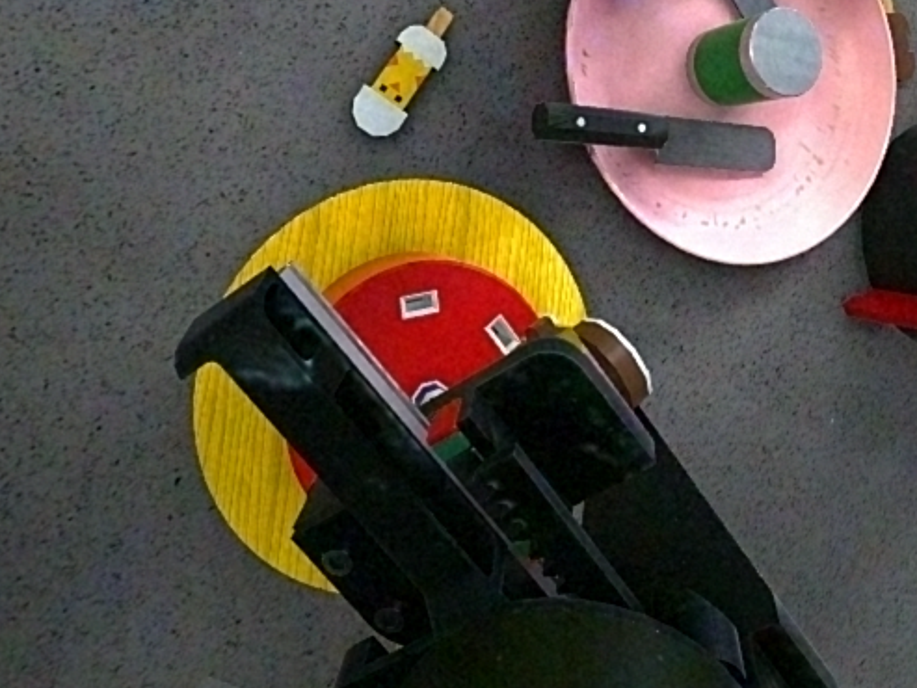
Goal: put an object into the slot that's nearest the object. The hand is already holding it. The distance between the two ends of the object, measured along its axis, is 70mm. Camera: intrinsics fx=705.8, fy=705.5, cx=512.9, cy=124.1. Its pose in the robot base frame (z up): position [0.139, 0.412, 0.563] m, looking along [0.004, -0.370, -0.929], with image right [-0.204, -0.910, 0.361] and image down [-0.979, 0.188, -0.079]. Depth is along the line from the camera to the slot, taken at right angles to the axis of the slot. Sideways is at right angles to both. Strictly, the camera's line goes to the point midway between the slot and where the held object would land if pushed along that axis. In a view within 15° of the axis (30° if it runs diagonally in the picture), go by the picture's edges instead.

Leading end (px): (526,347)
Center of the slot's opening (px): (503,335)
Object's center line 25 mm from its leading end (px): (557,354)
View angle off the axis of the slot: 23°
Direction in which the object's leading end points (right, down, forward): [-0.39, 0.19, 0.90]
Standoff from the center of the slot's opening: 25 mm
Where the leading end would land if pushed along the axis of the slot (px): (502,333)
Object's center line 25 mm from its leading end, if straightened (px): (555,364)

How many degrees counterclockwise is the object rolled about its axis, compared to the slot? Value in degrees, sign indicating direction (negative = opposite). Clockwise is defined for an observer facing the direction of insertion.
-7

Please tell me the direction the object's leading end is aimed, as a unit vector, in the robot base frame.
[-0.11, 0.06, -0.99]

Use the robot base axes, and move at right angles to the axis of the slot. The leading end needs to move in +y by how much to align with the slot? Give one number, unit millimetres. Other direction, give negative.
0

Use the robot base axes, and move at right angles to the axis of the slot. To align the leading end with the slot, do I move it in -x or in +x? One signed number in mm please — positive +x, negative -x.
-1
